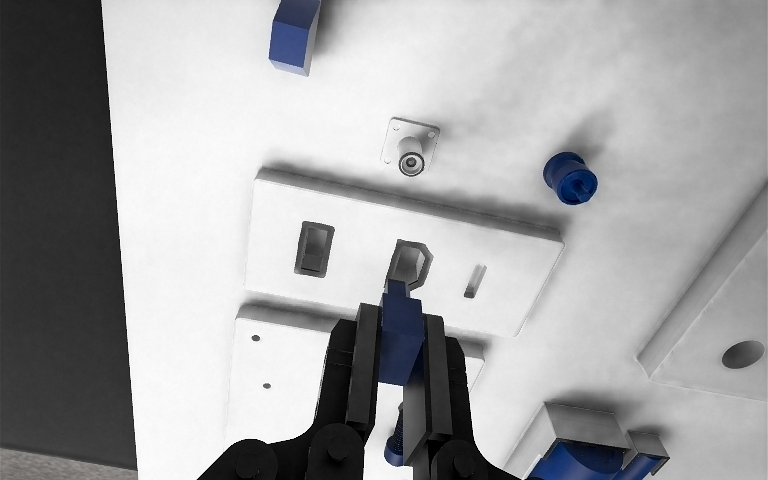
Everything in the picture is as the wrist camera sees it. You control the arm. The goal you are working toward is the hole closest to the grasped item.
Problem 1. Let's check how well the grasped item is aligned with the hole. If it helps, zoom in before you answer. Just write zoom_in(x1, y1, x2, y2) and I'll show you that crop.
zoom_in(270, 180, 490, 400)
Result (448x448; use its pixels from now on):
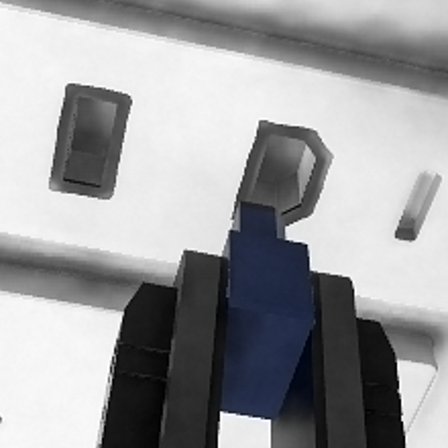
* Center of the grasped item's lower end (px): (251, 243)
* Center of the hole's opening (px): (283, 179)
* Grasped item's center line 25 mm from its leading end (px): (253, 359)
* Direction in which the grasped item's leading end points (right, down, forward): [0.01, -0.55, 0.84]
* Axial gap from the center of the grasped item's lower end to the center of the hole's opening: 26.4 mm
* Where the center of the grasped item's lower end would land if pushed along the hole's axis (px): (248, 152)

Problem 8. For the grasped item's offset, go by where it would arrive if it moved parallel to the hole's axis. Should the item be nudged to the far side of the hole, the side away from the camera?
Yes

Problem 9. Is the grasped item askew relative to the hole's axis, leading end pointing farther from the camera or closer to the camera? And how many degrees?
Closer, 1 degree

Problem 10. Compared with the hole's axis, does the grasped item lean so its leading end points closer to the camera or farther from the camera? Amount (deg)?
Closer, 1 degree

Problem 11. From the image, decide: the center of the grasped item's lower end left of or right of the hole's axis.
Left
